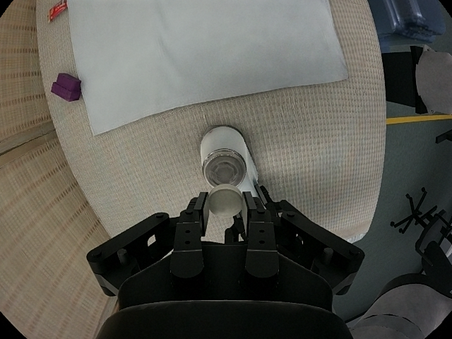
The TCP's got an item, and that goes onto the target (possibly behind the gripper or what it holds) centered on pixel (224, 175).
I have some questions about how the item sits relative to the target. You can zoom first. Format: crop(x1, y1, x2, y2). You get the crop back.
crop(170, 130, 270, 230)
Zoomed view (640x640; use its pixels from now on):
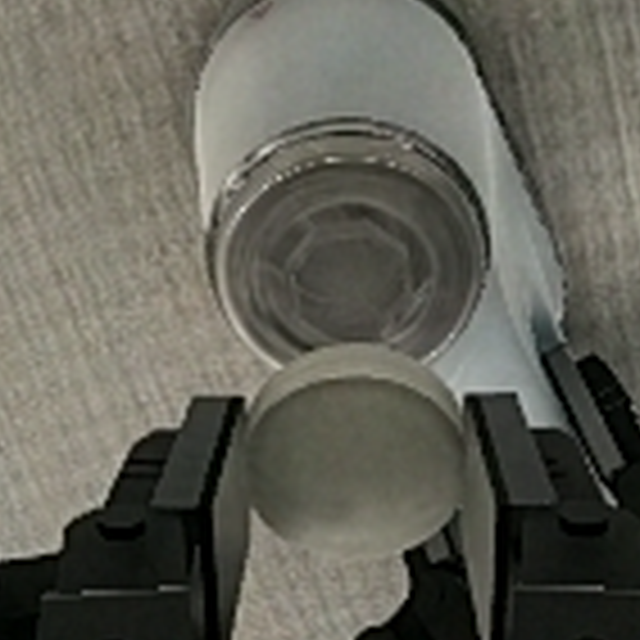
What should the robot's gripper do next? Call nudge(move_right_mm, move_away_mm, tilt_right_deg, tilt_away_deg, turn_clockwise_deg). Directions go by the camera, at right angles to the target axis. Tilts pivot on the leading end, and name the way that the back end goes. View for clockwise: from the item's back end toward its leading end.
nudge(0.0, 6.9, 1, 0, 0)
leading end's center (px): [354, 440]
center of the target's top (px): [349, 290]
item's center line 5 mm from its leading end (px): [355, 460]
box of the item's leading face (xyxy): [244, 344, 464, 527]
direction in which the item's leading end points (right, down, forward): [-0.01, -0.40, 0.92]
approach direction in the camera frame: [-0.02, -0.41, 0.91]
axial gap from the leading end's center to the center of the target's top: 61 mm
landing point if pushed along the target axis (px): [347, 256]
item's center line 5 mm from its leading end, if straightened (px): [355, 460]
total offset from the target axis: 7 mm
